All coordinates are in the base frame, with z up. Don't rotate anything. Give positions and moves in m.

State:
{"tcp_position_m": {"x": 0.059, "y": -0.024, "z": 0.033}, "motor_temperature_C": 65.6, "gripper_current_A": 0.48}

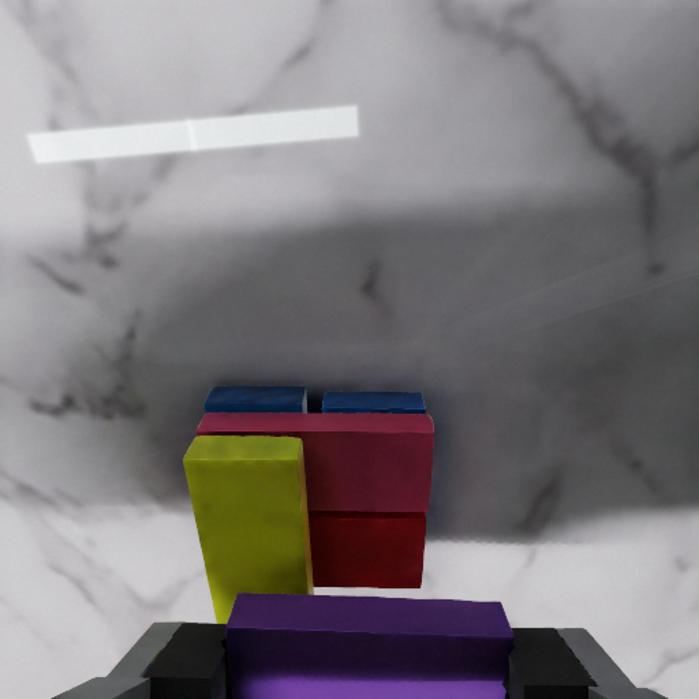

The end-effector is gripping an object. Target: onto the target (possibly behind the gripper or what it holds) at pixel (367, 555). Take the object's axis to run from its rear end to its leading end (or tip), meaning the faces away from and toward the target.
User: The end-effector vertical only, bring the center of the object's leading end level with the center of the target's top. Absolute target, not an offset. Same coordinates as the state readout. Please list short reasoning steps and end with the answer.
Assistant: Now at {"x": 0.059, "y": -0.024, "z": 0.033}
Move by {"x": 0.000, "y": 0.000, "z": -0.018}
x: 0.059 + 0.000 = 0.059
y: -0.024 + 0.000 = -0.024
z: 0.033 - 0.018 = 0.015
Answer: {"x": 0.059, "y": -0.024, "z": 0.015}
